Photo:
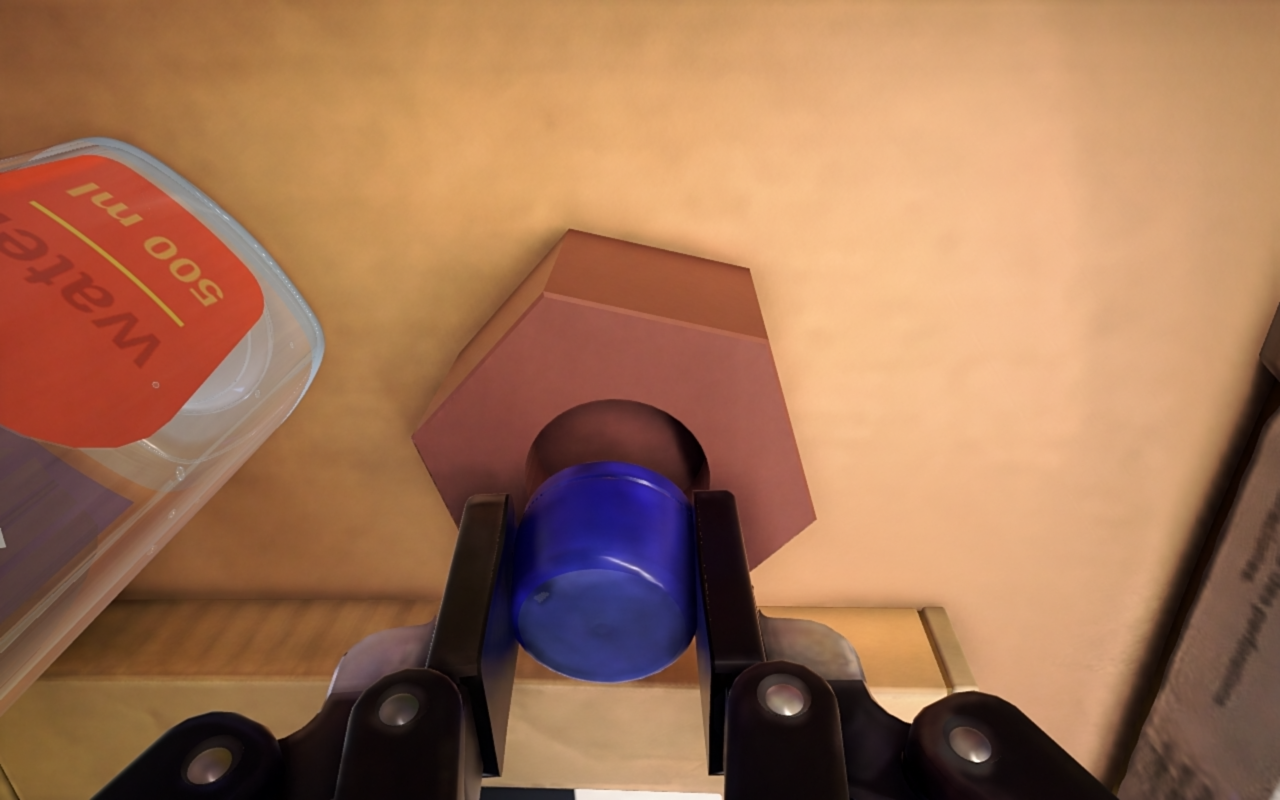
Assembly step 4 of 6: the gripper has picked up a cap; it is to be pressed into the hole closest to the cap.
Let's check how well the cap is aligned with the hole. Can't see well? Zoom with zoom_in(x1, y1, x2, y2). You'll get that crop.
zoom_in(470, 390, 810, 730)
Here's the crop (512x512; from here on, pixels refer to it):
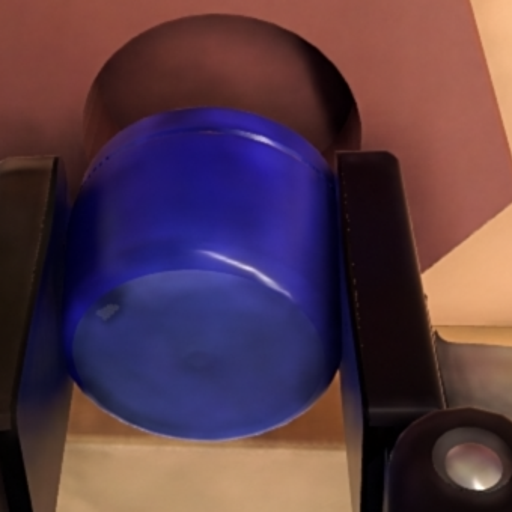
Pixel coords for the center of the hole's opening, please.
[221, 137]
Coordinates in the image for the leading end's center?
[212, 205]
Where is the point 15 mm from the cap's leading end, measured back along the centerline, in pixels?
[203, 307]
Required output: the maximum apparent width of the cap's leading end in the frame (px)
263 px
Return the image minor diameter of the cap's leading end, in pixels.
194 px
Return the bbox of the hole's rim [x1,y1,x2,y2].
[82, 13, 361, 248]
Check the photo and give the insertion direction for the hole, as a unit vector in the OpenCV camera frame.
[0.04, -0.46, 0.89]
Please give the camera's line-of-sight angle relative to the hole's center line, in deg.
34 deg
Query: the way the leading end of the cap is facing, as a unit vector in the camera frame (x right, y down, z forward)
[0.03, -0.56, 0.83]
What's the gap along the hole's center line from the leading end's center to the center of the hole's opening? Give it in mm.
5.1 mm
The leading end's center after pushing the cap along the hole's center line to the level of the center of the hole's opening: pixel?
[215, 179]
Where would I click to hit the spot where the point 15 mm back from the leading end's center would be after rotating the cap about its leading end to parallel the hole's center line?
[202, 294]
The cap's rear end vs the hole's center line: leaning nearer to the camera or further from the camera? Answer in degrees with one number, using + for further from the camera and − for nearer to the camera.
6
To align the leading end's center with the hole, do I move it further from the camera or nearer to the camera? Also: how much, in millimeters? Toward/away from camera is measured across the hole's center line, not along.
Nearer, 5.8 mm
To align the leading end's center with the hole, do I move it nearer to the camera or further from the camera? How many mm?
Nearer, 5.8 mm
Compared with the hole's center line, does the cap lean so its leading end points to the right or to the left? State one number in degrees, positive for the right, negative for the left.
-1
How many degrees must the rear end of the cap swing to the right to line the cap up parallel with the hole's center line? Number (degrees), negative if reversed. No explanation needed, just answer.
-1
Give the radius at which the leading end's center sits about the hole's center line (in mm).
5.8 mm
